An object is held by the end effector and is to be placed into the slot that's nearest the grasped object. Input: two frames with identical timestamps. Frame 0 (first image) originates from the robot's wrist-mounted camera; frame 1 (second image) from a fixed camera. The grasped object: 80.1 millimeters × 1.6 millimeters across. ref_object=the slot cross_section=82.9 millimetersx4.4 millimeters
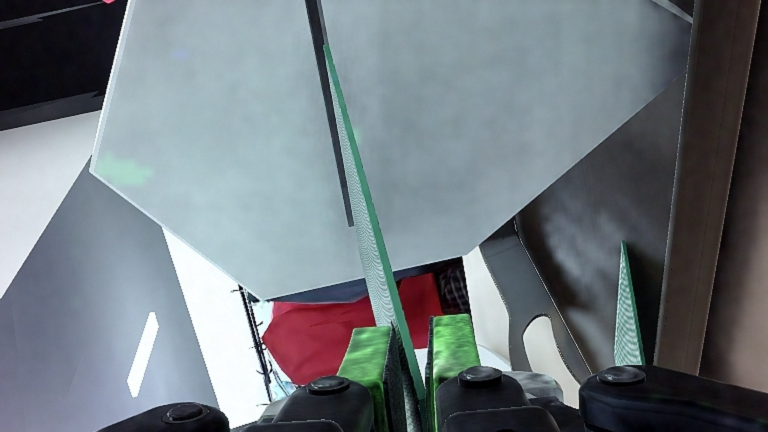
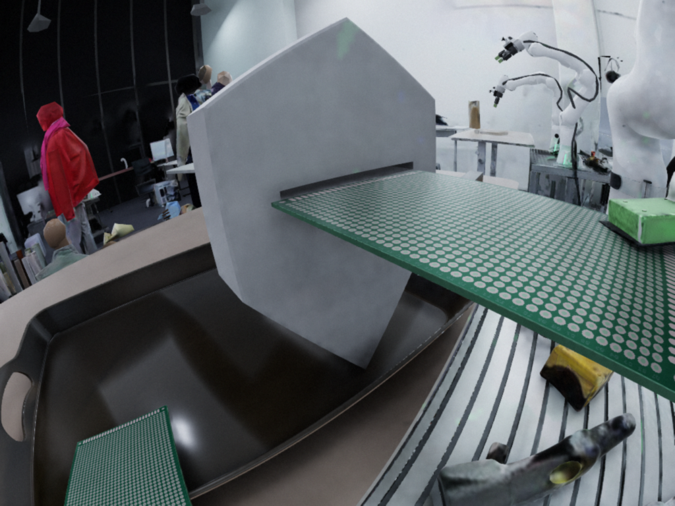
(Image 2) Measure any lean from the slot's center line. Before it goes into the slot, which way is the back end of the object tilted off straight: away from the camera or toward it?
The back end is tilted 3.7° toward the camera.

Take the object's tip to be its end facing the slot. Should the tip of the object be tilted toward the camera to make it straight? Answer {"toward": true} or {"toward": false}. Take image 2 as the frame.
{"toward": true}

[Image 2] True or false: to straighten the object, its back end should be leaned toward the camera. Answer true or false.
false

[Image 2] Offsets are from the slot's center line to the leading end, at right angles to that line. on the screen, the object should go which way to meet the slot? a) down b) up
b

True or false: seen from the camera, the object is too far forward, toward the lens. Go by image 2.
True
